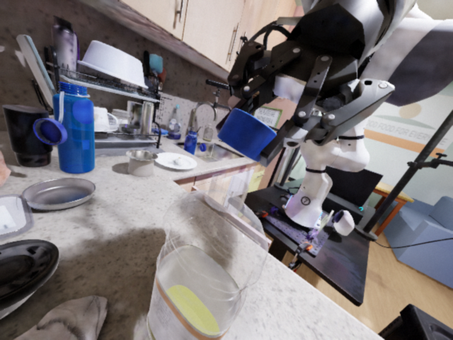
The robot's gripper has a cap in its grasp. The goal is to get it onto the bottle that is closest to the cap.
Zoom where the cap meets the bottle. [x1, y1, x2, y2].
[150, 100, 270, 220]
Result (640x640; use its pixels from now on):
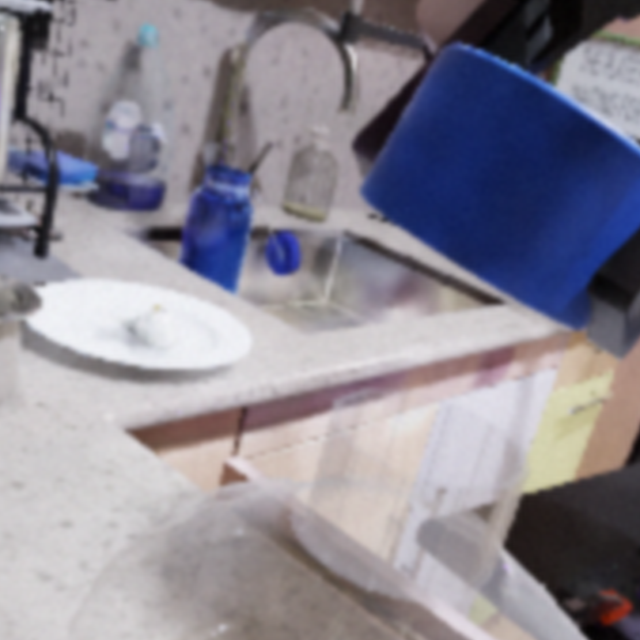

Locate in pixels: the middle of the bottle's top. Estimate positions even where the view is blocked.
(430, 435)

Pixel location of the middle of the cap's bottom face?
(470, 263)

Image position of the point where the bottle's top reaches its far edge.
(441, 398)

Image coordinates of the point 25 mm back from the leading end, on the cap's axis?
(556, 124)

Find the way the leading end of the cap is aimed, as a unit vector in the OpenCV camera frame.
[-0.52, 0.83, 0.21]

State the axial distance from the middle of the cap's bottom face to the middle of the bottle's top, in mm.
31.7 mm

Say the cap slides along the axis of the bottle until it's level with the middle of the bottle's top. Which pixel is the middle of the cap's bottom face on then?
(416, 436)

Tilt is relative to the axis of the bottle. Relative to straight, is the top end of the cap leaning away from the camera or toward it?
It leans 8.2 degrees away from the camera.

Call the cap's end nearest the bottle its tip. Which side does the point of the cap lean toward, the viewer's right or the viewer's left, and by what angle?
The viewer's left, 14.7°

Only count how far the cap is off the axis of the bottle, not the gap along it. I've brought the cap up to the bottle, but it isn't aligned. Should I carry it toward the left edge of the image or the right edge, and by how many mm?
The right edge, 2.4 mm
